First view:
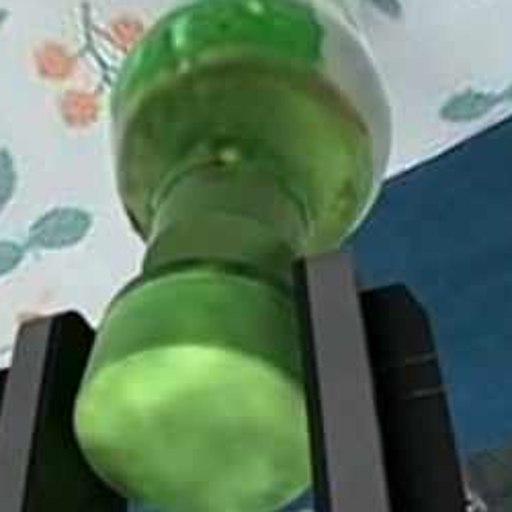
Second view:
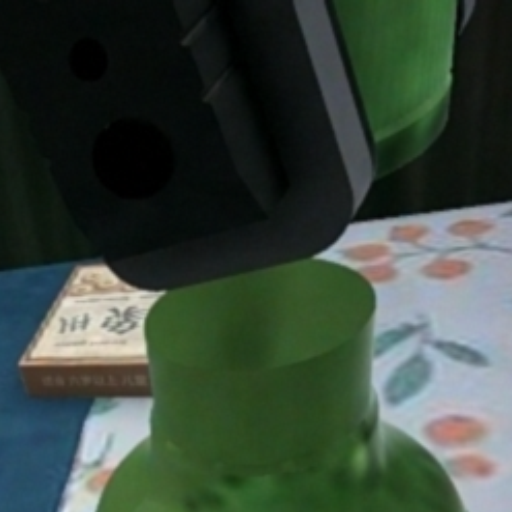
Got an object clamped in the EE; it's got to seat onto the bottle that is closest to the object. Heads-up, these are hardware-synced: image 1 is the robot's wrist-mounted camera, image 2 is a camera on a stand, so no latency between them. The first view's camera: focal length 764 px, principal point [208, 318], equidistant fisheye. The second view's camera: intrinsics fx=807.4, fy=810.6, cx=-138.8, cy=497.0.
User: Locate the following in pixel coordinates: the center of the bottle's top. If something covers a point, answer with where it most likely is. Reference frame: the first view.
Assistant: [220, 283]

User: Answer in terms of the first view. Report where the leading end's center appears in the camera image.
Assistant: [213, 354]

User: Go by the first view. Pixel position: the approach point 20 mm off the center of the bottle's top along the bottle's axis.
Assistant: [205, 369]

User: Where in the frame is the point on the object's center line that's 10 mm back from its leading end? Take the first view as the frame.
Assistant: [204, 406]

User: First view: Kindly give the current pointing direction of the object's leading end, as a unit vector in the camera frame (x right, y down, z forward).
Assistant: [0.11, -0.60, 0.80]

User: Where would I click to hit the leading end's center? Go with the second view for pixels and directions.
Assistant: [264, 144]

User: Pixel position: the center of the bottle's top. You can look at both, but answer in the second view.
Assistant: [253, 308]

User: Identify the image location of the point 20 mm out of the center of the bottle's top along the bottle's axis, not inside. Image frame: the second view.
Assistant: [243, 144]

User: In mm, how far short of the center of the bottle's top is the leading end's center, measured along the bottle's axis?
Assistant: 20.6 mm

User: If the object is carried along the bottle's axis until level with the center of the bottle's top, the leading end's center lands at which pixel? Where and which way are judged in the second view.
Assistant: [272, 319]

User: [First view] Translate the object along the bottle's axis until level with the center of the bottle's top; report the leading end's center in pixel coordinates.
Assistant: [227, 266]

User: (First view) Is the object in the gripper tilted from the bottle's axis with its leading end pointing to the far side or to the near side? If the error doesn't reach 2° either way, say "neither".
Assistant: neither

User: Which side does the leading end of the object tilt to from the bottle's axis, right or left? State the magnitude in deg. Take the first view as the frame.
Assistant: 0°

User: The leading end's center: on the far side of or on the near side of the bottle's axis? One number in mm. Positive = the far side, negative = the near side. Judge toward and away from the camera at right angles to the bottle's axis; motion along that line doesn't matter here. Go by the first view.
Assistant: -3.5
